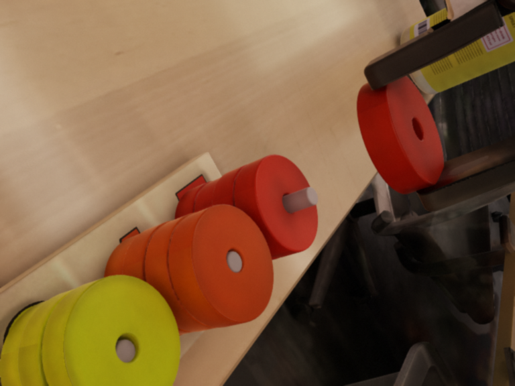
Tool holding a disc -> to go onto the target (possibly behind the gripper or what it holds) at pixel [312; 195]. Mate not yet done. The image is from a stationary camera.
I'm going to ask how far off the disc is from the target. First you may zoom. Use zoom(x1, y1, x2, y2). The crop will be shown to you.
zoom(270, 60, 460, 250)
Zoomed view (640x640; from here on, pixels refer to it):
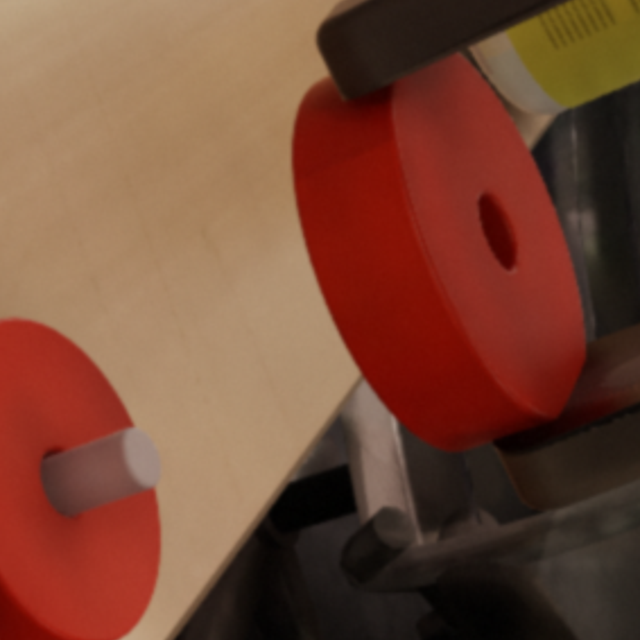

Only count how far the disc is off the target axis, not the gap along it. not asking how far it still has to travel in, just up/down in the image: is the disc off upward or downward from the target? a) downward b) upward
b

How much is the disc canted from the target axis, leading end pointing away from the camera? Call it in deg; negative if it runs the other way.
-0.7

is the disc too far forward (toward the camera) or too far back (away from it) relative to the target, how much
too far forward, 2 mm

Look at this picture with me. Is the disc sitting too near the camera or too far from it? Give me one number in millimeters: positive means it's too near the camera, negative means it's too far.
+2 mm

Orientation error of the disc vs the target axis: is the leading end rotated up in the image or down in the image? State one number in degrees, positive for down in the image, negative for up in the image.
-0.1

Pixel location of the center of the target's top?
[144, 457]

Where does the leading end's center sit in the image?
[394, 264]

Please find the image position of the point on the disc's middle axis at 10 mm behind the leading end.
[493, 225]

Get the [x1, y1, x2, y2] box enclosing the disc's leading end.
[288, 79, 488, 453]

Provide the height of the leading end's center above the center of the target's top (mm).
34 mm

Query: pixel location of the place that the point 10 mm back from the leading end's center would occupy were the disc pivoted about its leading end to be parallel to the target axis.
[493, 225]

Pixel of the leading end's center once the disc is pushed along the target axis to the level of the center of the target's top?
[104, 377]

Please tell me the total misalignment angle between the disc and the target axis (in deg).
0.7°
